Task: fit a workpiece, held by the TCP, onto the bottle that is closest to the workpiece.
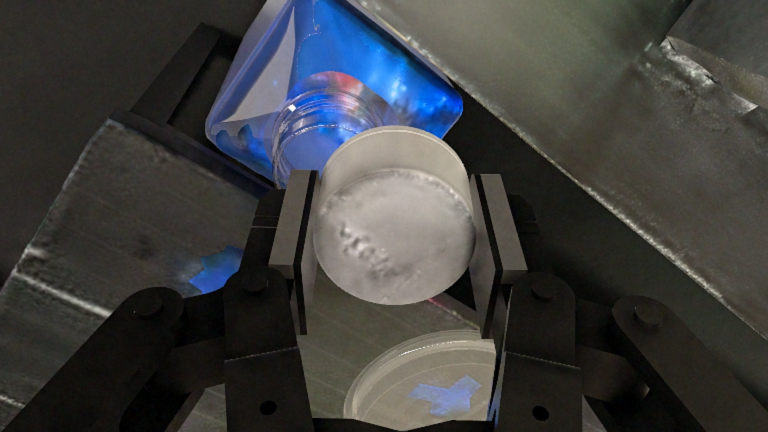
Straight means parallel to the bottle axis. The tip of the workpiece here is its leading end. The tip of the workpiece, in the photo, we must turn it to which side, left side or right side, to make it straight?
left

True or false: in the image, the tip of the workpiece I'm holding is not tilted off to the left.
True

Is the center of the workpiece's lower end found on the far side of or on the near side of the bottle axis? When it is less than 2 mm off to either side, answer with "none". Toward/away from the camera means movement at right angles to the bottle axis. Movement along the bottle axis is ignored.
none
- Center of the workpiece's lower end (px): (394, 195)
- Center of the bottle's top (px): (329, 175)
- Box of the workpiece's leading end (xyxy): [319, 125, 469, 256]
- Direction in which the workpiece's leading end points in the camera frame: [0.01, -0.52, 0.86]
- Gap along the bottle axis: 18 mm
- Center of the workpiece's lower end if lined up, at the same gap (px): (330, 205)
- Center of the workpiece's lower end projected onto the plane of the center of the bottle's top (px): (387, 166)
